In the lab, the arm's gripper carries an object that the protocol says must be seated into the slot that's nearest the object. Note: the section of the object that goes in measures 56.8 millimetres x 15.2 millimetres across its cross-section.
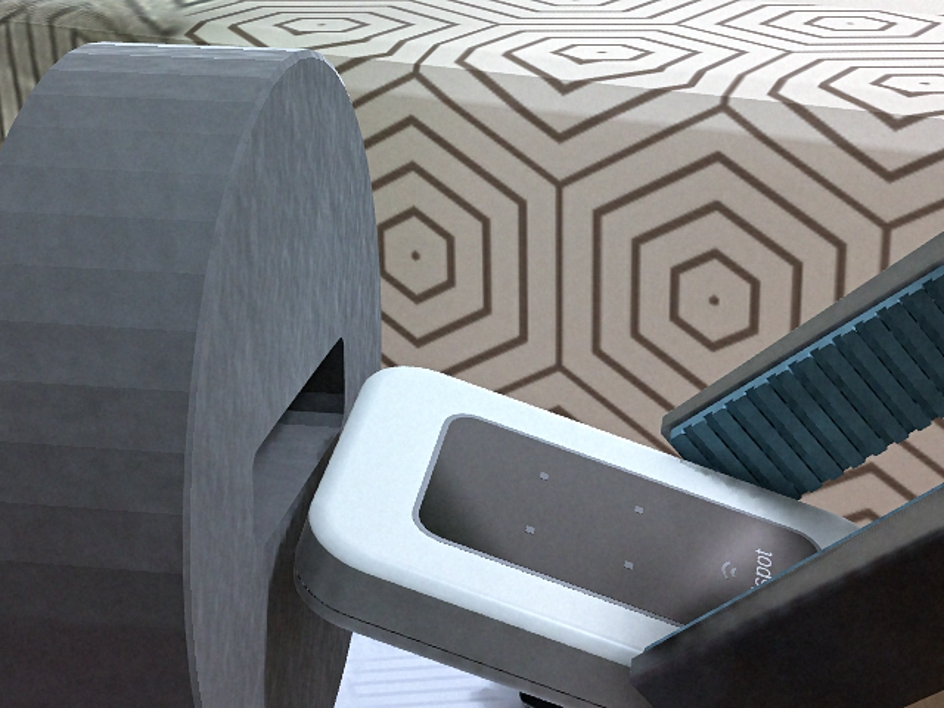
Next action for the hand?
Swing the object's tail end 16 degrees toward the top of the picture and 10 degrees to the near side, pivoting on its leading end. Twist it 11 degrees clockwise, as seen from its tail end. Shift the object 4.7 mm toward the top of the picture and 3.3 mm to the near side. Then guide it straight in.
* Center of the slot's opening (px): (302, 437)
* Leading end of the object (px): (327, 468)
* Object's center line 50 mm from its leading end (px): (626, 575)
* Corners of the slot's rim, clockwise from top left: (343, 331), (345, 421), (255, 560), (251, 456)
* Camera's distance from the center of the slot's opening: 31.5 cm
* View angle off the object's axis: 87 degrees
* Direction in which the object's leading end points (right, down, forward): [-0.94, -0.34, 0.00]
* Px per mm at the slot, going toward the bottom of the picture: 6.4
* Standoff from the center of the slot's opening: 3.6 mm
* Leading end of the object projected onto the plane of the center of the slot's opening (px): (305, 467)
